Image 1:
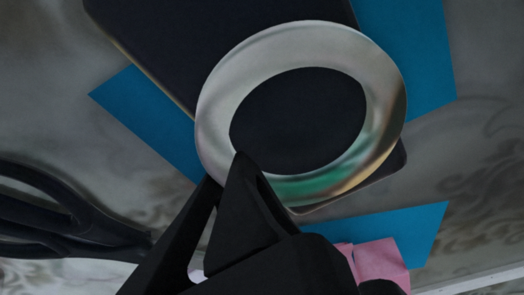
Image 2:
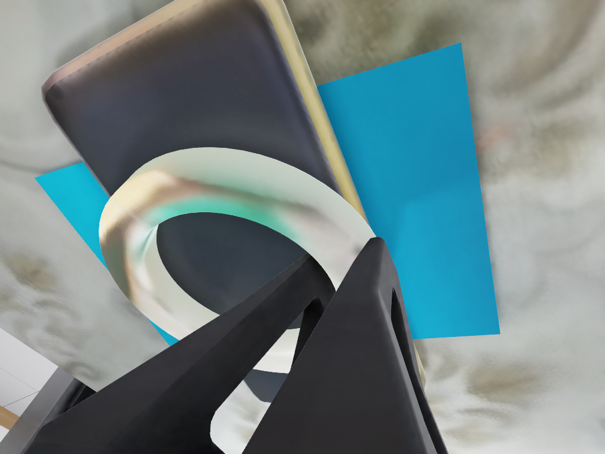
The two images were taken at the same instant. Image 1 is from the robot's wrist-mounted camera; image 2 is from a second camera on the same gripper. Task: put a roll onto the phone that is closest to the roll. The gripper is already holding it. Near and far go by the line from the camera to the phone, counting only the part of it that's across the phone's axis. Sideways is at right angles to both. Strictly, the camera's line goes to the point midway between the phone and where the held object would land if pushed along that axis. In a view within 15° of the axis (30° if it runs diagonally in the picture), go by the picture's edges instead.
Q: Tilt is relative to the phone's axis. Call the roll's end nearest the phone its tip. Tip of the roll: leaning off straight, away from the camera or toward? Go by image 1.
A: Away
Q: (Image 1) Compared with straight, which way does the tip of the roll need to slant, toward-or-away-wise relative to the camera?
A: Toward the camera
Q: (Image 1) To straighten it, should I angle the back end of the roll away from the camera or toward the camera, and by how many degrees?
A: Away from the camera, 4 degrees
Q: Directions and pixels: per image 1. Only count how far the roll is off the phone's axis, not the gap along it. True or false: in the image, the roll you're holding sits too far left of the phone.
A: False
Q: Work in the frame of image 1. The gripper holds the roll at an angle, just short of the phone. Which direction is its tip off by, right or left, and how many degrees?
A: Left, 3 degrees
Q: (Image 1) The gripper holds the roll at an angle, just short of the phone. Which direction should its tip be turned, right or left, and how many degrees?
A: Right, 3 degrees
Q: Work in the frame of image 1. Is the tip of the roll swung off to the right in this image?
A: No.
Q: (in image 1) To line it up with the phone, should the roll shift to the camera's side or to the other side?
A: the camera's side
